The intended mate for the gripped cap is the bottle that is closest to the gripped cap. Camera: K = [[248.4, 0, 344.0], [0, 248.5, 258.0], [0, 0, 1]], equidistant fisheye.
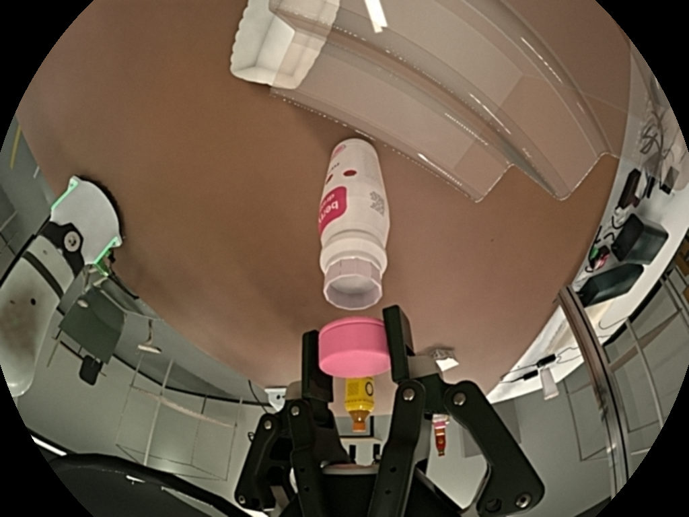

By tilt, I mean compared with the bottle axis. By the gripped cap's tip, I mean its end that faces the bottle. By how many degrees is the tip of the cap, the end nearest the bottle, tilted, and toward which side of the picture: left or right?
4.1° to the left
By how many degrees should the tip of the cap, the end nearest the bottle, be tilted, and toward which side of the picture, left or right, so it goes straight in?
4.1° to the right
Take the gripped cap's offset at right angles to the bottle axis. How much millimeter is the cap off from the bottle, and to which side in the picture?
1.9 mm to the right
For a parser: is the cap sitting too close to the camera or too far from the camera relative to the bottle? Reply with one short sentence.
It is too far from the camera.
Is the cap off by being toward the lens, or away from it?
Away from the lens, 6.9 mm.
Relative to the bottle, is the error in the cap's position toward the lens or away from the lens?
Away from the lens
